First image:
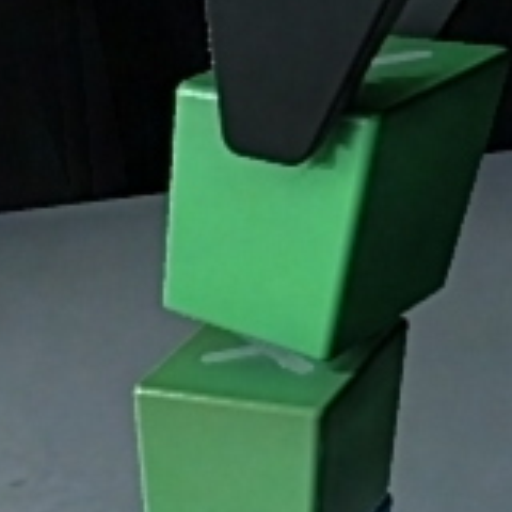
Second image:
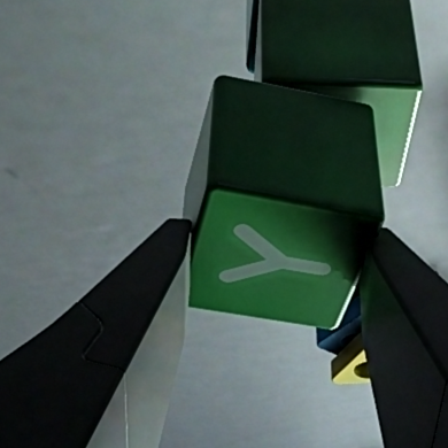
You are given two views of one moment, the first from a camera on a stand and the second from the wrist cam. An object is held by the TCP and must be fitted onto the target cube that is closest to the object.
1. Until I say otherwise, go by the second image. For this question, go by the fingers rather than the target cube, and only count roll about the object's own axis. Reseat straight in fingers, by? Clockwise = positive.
-11°
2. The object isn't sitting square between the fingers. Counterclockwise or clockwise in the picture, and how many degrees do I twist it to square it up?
Counterclockwise, 11°
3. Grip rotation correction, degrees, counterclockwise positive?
+11°
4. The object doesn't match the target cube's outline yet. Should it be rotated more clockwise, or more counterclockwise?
It should be rotated more counterclockwise.
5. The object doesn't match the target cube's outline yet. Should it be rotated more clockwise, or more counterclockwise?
It should be rotated more counterclockwise.
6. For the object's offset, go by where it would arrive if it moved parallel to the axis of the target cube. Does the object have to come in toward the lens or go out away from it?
out
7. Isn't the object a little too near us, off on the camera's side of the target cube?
Yes
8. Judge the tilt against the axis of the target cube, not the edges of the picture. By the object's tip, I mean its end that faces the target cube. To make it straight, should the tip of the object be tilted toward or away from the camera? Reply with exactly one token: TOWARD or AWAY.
TOWARD
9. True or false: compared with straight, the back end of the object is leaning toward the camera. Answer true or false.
true
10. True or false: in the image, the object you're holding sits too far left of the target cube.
True
